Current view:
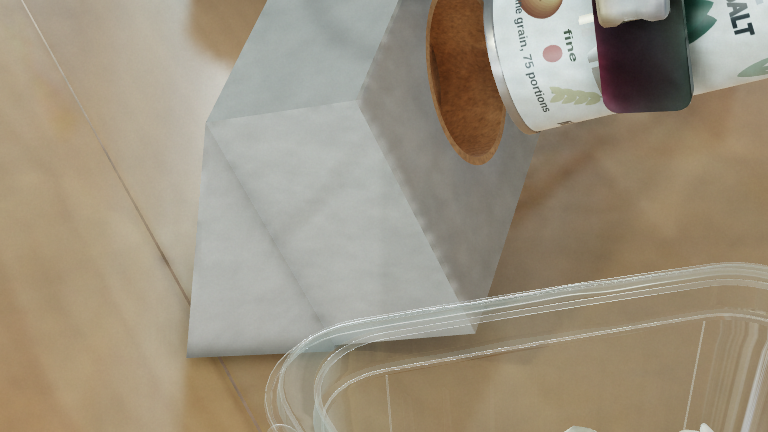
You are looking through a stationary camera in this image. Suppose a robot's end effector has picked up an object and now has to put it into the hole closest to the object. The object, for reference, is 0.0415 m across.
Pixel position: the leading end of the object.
(511, 57)
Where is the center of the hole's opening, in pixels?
(467, 71)
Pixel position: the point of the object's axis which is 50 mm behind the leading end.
(696, 12)
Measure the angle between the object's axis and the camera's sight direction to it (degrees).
74 deg
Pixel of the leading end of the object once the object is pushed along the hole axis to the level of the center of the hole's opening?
(471, 64)
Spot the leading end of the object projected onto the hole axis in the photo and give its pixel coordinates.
(507, 65)
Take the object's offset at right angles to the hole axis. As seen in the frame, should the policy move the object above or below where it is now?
Below
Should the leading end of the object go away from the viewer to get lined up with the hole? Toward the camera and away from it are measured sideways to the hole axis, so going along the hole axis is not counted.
No
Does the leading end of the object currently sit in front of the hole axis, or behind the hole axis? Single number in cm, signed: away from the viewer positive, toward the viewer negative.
0.33
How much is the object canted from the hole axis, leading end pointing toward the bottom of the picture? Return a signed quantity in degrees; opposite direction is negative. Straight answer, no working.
5
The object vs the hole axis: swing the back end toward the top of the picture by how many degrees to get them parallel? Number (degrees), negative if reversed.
-5
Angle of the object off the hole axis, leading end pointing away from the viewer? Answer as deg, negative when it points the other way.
-7
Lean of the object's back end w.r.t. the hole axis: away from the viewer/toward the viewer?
Away
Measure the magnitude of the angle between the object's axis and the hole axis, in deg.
8 deg
